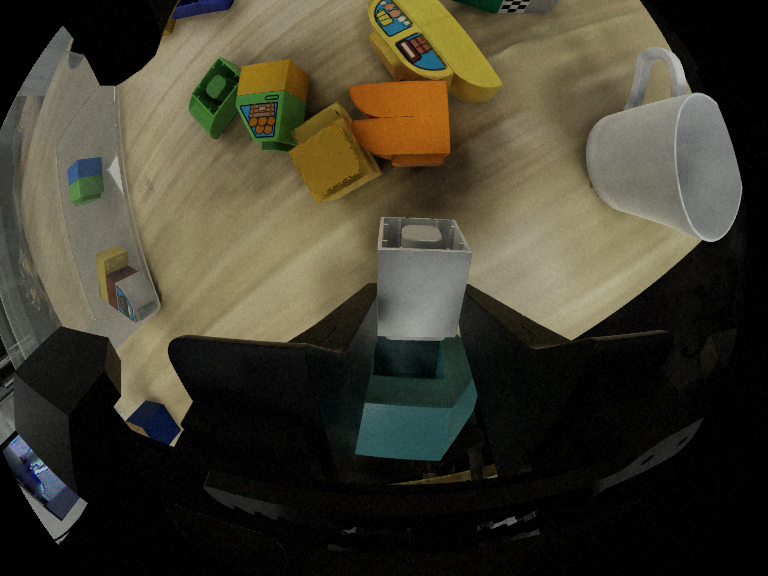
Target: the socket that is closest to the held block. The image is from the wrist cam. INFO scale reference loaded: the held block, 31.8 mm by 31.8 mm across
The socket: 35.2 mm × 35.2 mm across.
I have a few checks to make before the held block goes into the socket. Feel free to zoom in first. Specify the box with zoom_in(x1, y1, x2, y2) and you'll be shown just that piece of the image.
zoom_in(330, 230, 550, 450)
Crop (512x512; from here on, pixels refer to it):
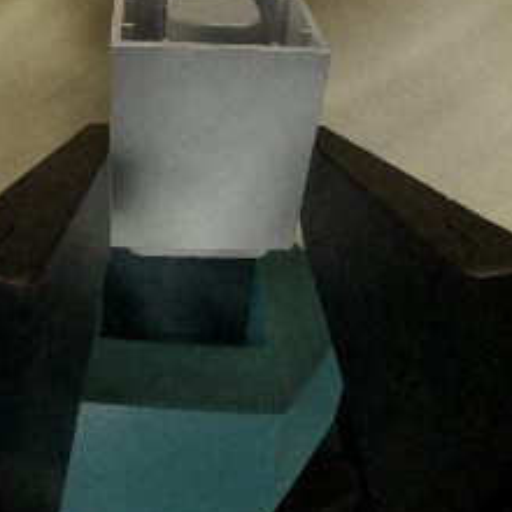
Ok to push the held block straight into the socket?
Not yet. Tilt the held block's back end 12 deg away from the viewer, pivoting on its leading end. Twist it 5 deg clockwise, as seen from its back end. Move the held block 3 mm to the left and 4 mm toward the viewer. Then push it straight in.
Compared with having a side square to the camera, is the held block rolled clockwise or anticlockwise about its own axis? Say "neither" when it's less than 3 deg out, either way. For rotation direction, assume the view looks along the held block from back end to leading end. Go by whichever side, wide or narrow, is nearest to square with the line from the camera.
Anticlockwise
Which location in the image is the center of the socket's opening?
(174, 288)
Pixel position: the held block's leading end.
(195, 211)
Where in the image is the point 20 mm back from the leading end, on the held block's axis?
(203, 124)
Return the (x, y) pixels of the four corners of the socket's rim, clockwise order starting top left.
(101, 239), (257, 248), (267, 347), (72, 335)
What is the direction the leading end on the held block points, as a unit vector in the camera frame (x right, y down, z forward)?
[-0.01, 0.83, 0.56]
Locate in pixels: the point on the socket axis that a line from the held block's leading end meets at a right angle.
(178, 219)
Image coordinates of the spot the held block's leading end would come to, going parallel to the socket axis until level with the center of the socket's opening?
(191, 278)
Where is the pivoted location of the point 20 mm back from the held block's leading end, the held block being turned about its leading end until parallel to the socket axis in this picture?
(201, 114)
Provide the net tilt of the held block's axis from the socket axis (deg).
12 deg
